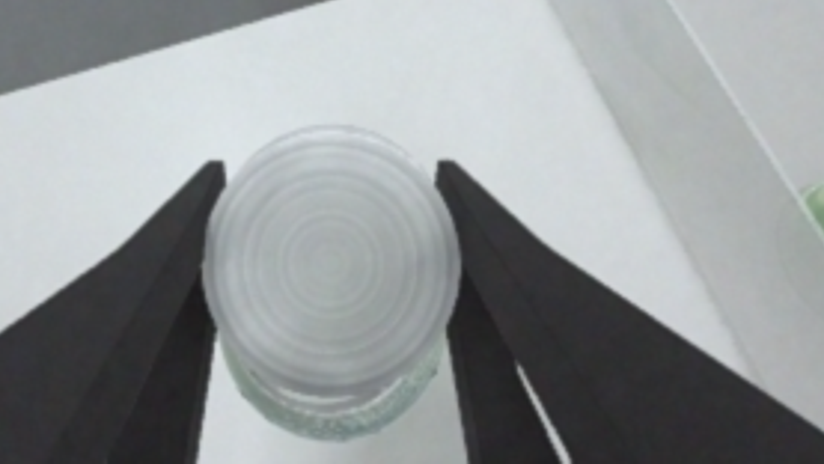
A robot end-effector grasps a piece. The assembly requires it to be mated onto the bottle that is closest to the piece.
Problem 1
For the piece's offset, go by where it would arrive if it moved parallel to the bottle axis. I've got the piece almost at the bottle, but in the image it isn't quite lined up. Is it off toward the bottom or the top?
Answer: top

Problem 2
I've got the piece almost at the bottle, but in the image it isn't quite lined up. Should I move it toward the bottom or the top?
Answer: bottom

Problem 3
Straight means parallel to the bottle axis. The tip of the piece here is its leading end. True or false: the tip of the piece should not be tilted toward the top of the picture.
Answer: True

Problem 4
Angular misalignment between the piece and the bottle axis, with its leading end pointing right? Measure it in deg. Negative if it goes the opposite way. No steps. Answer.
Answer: -2
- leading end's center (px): (331, 242)
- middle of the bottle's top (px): (321, 296)
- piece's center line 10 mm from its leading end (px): (330, 259)
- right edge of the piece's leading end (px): (449, 241)
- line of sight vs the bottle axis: 5°
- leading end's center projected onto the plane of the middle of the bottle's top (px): (335, 252)
